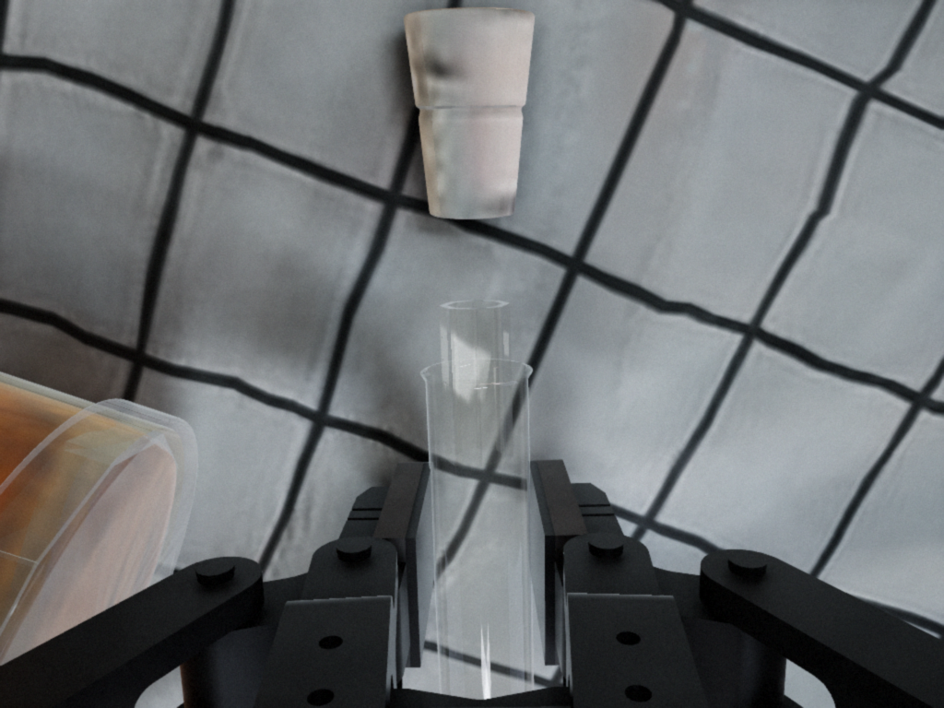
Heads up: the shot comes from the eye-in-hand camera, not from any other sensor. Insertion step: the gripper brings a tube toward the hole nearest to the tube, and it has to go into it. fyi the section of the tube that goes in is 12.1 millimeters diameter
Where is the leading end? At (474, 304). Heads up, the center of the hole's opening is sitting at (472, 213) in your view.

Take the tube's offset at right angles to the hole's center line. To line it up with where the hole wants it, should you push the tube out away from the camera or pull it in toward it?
Pull in
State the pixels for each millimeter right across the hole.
5.7
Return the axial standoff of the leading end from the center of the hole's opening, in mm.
17 mm
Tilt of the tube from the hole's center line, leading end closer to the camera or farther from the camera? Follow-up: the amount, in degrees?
Farther, 6°
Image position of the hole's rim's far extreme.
(471, 208)
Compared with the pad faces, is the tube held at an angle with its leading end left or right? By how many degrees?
Left, 1°
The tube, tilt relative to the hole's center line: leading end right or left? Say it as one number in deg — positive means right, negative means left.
-1
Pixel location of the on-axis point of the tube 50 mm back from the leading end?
(482, 557)
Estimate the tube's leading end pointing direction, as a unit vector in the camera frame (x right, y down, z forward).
[-0.03, -0.98, -0.20]
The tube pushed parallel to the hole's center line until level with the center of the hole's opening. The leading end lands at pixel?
(473, 212)
